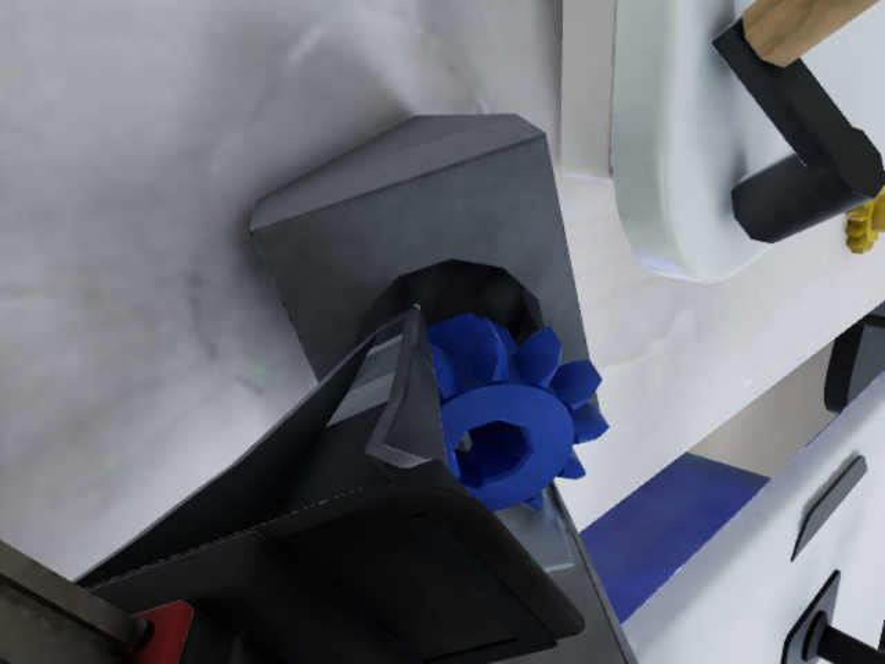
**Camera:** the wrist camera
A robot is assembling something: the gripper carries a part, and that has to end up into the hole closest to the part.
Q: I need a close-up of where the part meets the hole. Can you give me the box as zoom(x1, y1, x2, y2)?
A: zoom(200, 160, 620, 580)
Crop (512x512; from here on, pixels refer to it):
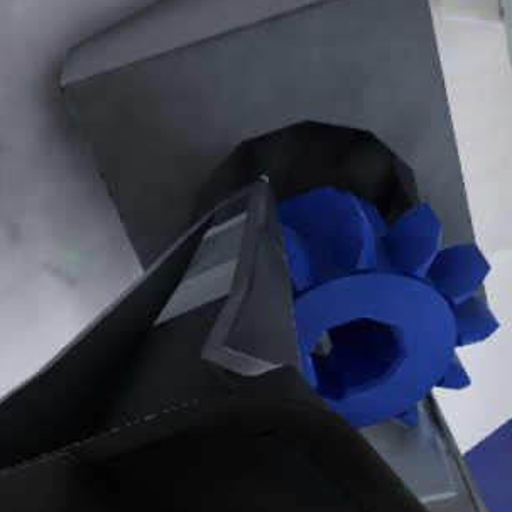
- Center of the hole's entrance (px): x=307, y=234
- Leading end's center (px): x=315, y=248
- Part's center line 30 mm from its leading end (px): x=356, y=357
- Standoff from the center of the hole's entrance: 2.0 mm
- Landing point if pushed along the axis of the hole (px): x=313, y=243
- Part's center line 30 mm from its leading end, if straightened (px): x=353, y=344
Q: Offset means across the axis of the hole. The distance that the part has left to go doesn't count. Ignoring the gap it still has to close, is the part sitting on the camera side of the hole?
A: No
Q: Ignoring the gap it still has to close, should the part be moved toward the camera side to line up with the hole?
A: Yes
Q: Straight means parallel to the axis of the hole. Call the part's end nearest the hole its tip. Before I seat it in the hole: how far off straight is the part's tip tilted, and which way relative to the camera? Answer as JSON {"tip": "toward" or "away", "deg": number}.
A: {"tip": "toward", "deg": 5}
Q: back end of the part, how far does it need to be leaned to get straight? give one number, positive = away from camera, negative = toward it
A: -5°
